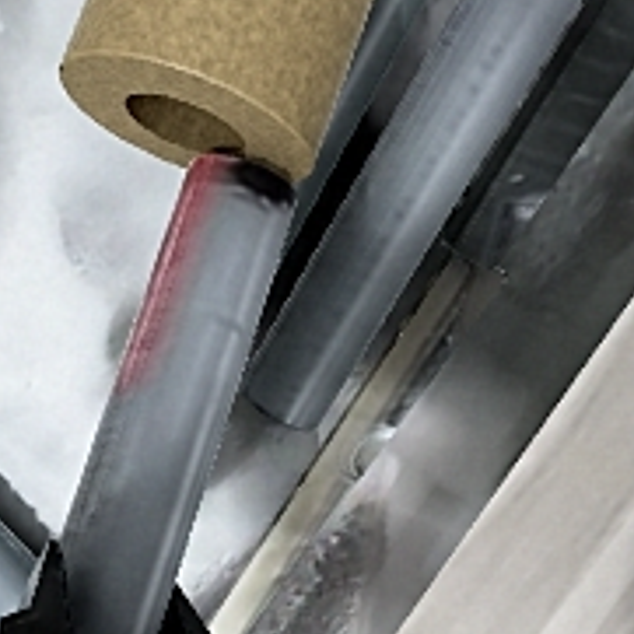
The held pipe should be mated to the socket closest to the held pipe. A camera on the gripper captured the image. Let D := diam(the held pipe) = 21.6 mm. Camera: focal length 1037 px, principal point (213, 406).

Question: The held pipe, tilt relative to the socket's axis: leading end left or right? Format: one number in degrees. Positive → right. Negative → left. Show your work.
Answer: Leading end at (242, 184)
50 mm back along its center line: (159, 433)
If it were straight, that would be at (152, 433)
The difference has a component of 6.3 px right
At about 5.5 px/mm, that's 6.3 / 5.5 = 1.1 mm
Its tail end leans asin(1.1 / 50) = 1° that way, so its leading end points left
Answer: -1
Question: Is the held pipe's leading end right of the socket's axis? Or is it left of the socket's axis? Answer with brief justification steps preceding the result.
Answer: Leading end at (242, 184), socket at (185, 126)
Gap along the axis ≈ 3.4 mm
Pushed straight in, it lands at (248, 168)
Its miss has a component of 74.3 px right
Scale that way ≈ 5.45 px/mm
Offset = 74.3 / 5.45 = 13.6 mm
Answer: right
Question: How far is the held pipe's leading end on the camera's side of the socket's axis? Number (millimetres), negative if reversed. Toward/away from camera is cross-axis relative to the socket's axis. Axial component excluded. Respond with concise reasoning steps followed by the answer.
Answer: Leading end at (242, 184), socket at (185, 126)
Gap along the axis ≈ 3.4 mm
Pushed straight in, it lands at (248, 168)
Its miss has a component of 16.1 px away from the camera
Scale that way ≈ 1.79 px/mm
Offset = 16.1 / 1.79 = 9.0 mm
Answer: -9.0
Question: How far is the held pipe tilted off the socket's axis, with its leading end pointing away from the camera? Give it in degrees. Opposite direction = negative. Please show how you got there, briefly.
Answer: If it were straight, the held pipe would be seen about 73° from end-on
It's seen about 67° from end-on
Its tail end leans 73 - 67 = 6° towards the camera, so its leading end points away from the camera
Answer: +6
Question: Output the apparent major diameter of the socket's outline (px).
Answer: 129 px
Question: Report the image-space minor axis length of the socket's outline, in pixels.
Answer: 43 px
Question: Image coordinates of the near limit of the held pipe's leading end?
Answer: (253, 162)
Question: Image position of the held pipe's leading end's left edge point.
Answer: (188, 165)
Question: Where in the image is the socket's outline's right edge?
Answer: (245, 149)
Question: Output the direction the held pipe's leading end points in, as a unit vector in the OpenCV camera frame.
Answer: [0.30, -0.93, 0.19]
